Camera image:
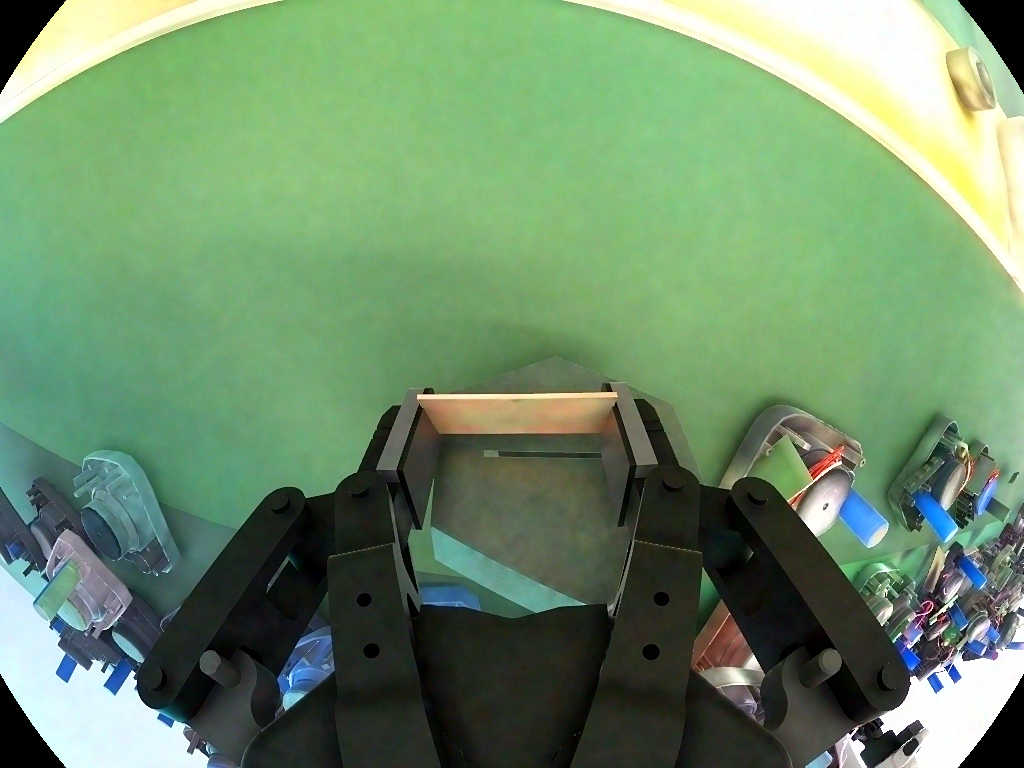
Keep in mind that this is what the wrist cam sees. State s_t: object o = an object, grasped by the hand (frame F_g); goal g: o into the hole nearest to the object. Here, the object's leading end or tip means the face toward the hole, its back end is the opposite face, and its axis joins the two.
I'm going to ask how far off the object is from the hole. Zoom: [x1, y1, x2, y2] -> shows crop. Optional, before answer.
[270, 120, 780, 630]
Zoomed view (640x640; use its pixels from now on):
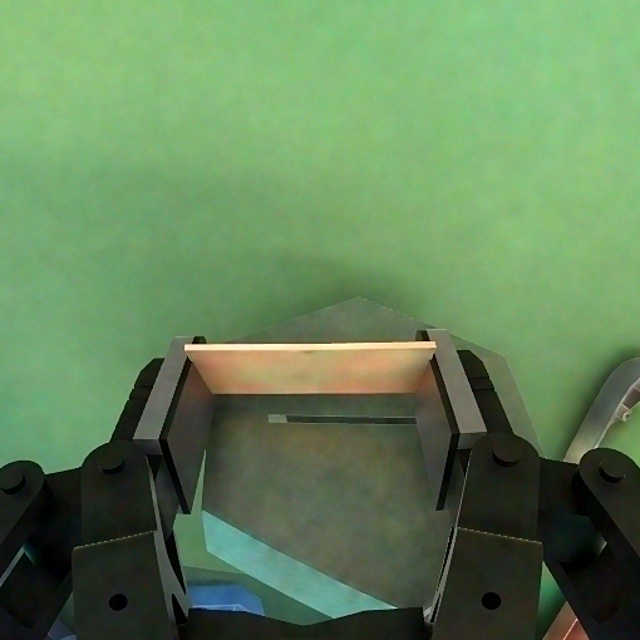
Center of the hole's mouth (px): (384, 420)
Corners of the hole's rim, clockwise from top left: (286, 415), (471, 417), (474, 423), (286, 422)
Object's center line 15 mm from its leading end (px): (307, 367)
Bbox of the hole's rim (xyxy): [286, 415, 474, 423]
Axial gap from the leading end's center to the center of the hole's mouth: 11.7 mm
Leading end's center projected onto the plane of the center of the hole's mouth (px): (306, 420)
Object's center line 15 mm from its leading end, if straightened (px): (319, 348)
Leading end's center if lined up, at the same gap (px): (394, 392)

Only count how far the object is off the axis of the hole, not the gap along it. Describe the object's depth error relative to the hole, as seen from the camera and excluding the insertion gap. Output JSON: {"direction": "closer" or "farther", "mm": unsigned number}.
{"direction": "closer", "mm": 7.0}

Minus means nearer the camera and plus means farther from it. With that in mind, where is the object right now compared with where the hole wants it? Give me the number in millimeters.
-7.0 mm

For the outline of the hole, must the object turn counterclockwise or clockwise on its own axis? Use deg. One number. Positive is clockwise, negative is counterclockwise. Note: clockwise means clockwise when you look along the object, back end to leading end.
-4

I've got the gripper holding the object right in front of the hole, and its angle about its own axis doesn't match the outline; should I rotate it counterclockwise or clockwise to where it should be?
Rotate it 4° counterclockwise.

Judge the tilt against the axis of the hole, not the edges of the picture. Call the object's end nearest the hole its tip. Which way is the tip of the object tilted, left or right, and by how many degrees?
Right, 5 degrees

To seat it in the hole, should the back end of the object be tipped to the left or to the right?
right

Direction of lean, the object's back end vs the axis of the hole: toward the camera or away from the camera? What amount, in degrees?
23 degrees toward

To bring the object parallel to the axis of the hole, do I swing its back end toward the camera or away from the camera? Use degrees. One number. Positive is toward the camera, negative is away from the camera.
-23

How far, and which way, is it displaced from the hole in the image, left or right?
19.8 mm left

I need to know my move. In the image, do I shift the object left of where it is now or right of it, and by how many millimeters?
Right of it, 19.8 mm
